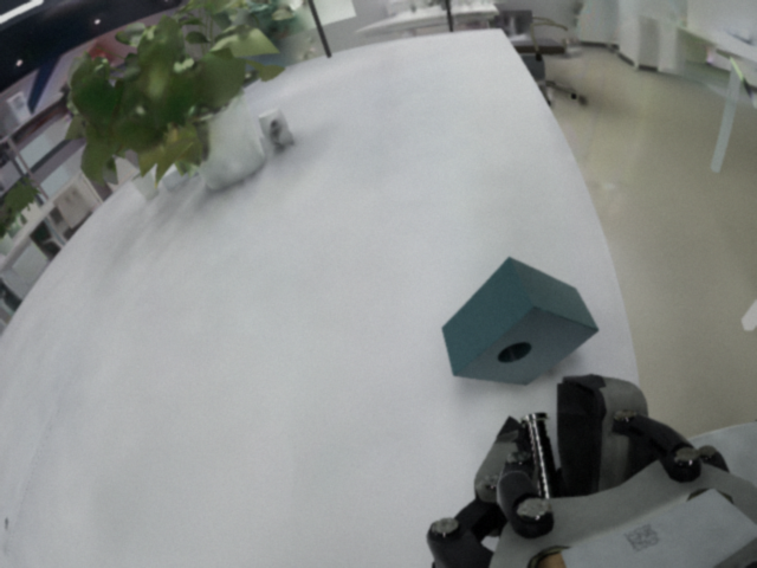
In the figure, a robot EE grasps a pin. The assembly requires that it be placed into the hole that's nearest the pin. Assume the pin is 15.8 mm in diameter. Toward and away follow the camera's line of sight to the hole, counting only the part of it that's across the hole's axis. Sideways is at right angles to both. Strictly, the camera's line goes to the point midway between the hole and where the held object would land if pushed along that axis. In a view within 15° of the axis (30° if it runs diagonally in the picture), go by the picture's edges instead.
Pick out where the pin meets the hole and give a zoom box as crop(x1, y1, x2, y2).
crop(400, 320, 600, 520)
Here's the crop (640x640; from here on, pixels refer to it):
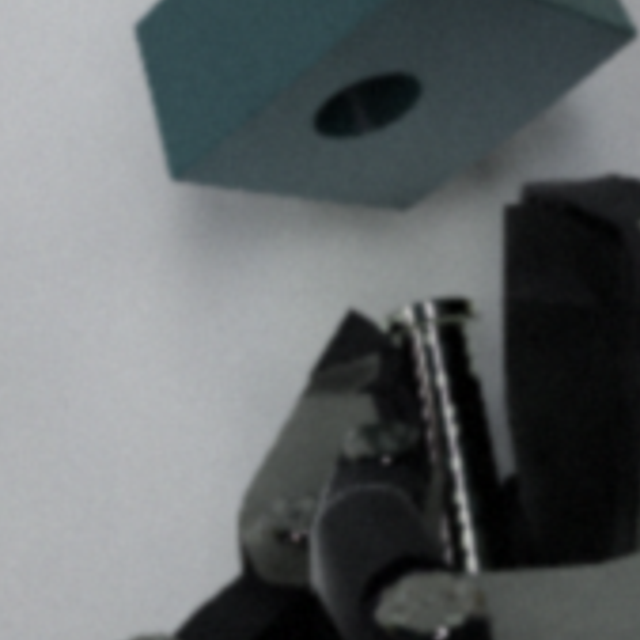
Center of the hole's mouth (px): (368, 107)
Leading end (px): (425, 317)
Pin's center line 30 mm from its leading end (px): (461, 513)
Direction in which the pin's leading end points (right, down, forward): [0.01, -0.72, 0.69]
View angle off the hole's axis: 63.2 degrees
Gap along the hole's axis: 0.033 m
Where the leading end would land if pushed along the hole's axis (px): (363, 130)
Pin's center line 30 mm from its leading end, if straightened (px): (479, 508)

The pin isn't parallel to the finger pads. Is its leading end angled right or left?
Right

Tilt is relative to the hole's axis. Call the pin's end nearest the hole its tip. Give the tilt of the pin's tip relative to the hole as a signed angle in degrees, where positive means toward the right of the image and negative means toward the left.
+5.0°

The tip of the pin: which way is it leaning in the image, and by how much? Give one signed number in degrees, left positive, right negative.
-5.0°

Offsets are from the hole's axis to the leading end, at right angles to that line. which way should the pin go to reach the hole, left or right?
right

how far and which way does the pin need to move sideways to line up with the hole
2 mm right

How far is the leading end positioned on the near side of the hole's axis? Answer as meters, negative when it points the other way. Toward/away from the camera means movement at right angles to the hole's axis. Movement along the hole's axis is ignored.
-0.007

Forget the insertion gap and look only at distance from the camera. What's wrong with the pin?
Too far from the camera.
